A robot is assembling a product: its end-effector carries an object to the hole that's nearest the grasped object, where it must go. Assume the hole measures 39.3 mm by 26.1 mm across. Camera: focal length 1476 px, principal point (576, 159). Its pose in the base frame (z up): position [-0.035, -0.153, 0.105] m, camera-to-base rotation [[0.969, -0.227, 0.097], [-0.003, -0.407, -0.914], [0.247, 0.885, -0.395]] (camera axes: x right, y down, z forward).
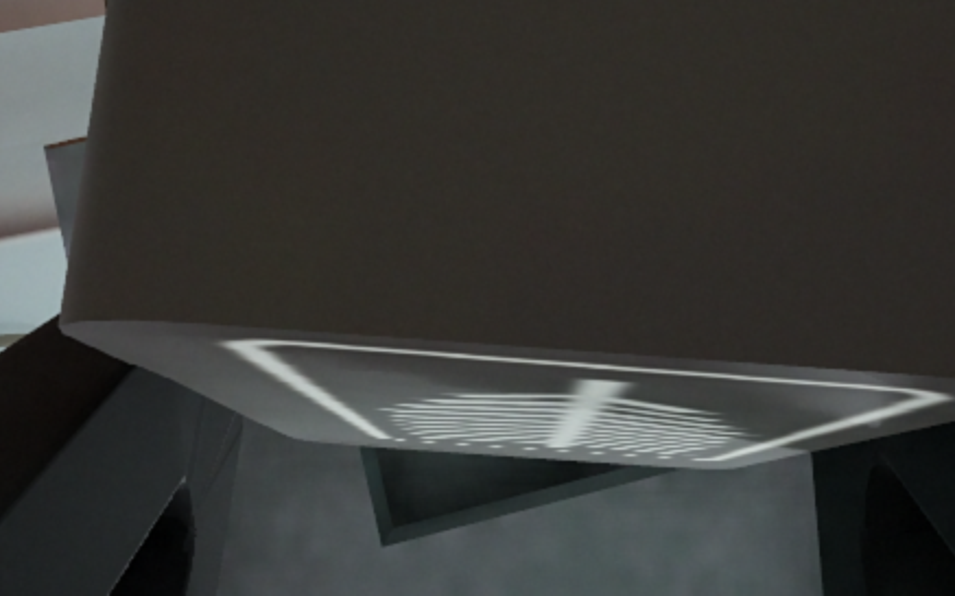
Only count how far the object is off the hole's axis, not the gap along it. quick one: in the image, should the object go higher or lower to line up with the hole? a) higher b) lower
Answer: b
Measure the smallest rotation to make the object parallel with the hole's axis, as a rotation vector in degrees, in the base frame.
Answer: [6, 0, 0]
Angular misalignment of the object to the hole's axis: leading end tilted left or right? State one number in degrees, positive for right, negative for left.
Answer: 1
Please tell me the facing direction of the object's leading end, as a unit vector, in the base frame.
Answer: [-0.01, -0.98, -0.18]
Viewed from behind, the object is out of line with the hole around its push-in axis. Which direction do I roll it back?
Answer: Counterclockwise
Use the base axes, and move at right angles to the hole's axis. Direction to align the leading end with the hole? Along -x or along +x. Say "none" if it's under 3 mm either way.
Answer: +x
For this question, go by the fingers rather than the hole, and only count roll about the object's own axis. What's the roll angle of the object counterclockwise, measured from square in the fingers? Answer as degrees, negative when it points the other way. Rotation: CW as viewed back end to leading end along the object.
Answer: -1
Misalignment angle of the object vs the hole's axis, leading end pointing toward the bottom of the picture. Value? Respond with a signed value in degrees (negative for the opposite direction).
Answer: 6
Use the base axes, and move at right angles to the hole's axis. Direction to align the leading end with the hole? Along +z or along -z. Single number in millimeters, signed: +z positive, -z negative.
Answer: 1.9
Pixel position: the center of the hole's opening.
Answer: (571, 338)
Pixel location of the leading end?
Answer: (523, 324)
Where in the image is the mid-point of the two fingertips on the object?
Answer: (535, 310)
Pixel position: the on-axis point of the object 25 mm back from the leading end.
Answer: (529, 275)
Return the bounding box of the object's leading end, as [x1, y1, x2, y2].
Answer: [328, 185, 709, 469]
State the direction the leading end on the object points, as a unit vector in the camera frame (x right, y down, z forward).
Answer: [-0.05, 0.24, 0.97]
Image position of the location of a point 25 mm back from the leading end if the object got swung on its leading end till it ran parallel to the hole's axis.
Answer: (534, 311)
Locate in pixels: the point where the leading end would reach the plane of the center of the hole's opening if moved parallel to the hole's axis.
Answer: (523, 326)
